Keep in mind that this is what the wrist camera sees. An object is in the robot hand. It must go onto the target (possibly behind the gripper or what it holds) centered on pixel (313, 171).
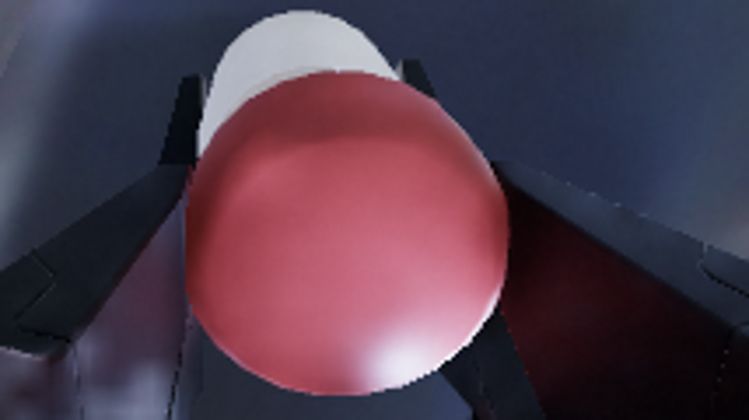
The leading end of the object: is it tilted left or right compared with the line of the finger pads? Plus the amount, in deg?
1 degree left
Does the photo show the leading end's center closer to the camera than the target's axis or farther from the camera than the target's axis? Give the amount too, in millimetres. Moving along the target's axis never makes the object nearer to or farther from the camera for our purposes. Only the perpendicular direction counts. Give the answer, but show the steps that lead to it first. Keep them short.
Leading end at x=336, y=214, target at x=313, y=171
Gap along the axis ≈ 16.8 mm
Pushed straight on, it lands at x=328, y=179
Its miss has a component of 10.9 px farther from the camera
Scale that way ≈ 5.98 px/mm
Offset = 10.9 / 5.98 = 1.8 mm
=> 1.8 mm farther
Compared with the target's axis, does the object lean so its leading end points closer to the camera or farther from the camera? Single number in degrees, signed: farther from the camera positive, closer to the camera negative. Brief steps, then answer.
Leading end at x=336, y=214
10 mm back along its center line: x=345, y=248
If it were straight, that would be at x=342, y=240
The difference has a component of 8.0 px farther from the camera
At about 7.37 px/mm, that's 8.0 / 7.37 = 1.1 mm
Its rear end leans asin(1.1 / 10) = 6° that way, so its leading end points closer to the camera
=> -6
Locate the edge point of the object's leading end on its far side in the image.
x=361, y=340
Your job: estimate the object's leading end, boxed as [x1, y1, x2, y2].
[187, 70, 485, 343]
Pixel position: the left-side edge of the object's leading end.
x=190, y=243
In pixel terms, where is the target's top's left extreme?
x=209, y=191
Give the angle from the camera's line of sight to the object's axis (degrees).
26
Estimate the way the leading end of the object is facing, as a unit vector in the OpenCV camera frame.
[-0.04, -0.30, 0.95]
